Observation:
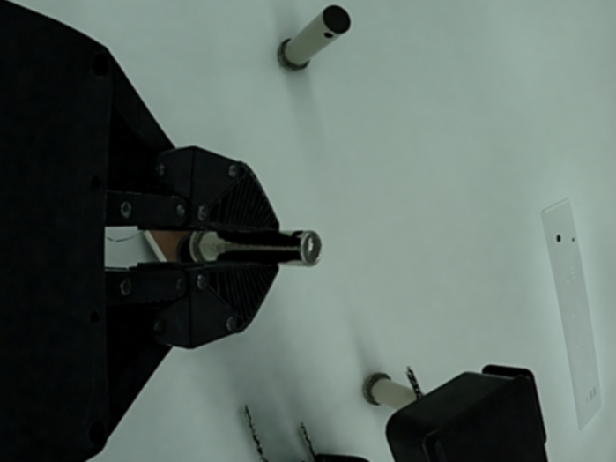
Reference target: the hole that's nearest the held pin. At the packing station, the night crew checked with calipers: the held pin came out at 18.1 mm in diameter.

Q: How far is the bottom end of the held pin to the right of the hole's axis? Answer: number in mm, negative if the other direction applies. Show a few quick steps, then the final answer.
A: Leading end at (203, 245), hole at (197, 253)
Gap along the axis ≈ 35.1 mm
Pushed straight in, it lands at (190, 246)
Its miss has a component of 7.2 px left
Scale that way ≈ 1.8 px/mm
Offset = 7.2 / 1.8 = 4.0 mm
Final answer: -4.0
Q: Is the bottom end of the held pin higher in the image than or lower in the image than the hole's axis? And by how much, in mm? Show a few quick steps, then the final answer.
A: Leading end at (203, 245), hole at (197, 253)
Gap along the axis ≈ 35.1 mm
Pushed straight in, it lands at (190, 246)
Its miss has a component of 7.7 px toward the top of the picture
Scale that way ≈ 1.92 px/mm
Offset = 7.7 / 1.92 = 4.0 mm
Final answer: higher, 4.0 mm
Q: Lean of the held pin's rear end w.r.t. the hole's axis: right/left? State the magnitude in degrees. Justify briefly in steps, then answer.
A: Leading end at (203, 245)
50 mm back along its center line: (284, 248)
If it were straight, that would be at (231, 244)
The difference has a component of 58.3 px right
At about 2.5 px/mm, that's 58.3 / 2.5 = 23.3 mm
Its rear end leans asin(23.3 / 50) = 28° that way, so its leading end points left
Final answer: right, 28 degrees
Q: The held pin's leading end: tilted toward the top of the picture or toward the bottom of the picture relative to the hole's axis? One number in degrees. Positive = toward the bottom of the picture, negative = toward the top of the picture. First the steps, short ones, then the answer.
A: Leading end at (203, 245)
50 mm back along its center line: (284, 248)
If it were straight, that would be at (231, 244)
The difference has a component of 2.9 px toward the bottom of the picture
At about 2.71 px/mm, that's 2.9 / 2.71 = 1.1 mm
Its rear end leans asin(1.1 / 50) = 1° that way, so its leading end points toward the top of the picture
Final answer: -1
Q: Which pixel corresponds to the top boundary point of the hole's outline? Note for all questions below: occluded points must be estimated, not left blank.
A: (197, 235)
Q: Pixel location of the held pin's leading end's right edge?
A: (217, 245)
